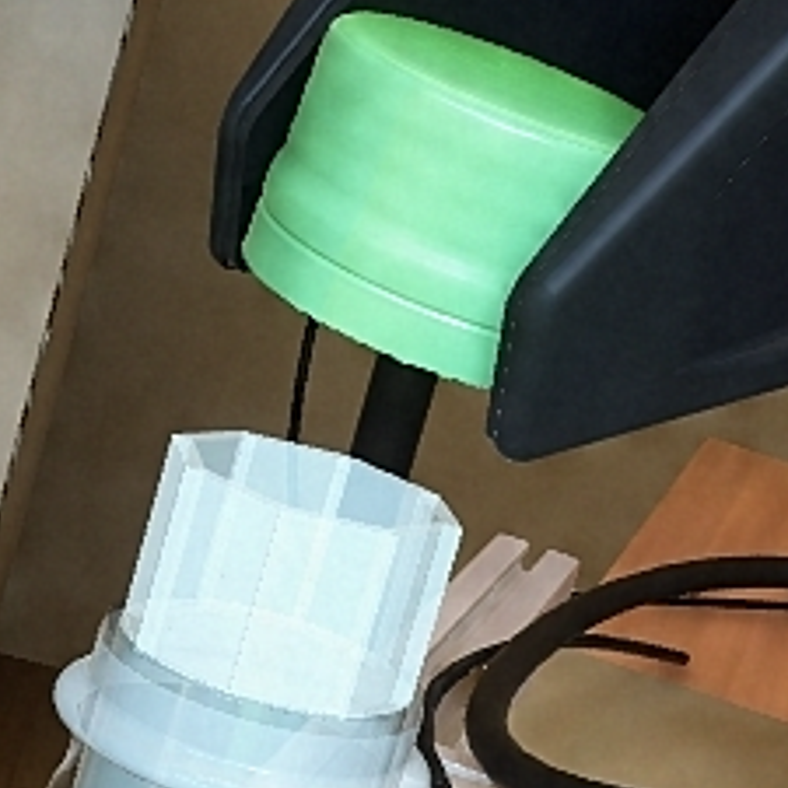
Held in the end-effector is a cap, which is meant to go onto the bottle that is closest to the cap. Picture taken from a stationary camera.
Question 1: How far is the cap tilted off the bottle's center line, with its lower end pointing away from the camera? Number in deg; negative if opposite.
6
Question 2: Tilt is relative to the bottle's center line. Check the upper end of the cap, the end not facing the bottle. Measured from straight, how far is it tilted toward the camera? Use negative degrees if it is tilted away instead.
6°
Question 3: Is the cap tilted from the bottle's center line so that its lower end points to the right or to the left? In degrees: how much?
5 deg left
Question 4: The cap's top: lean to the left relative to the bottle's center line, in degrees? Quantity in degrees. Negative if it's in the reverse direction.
-5
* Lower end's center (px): [425, 314]
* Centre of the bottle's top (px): [316, 481]
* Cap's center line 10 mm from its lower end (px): [479, 175]
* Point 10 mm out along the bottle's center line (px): [356, 340]
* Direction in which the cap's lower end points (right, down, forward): [-0.35, 0.89, 0.28]
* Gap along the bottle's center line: 13.2 mm
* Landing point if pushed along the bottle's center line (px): [370, 501]
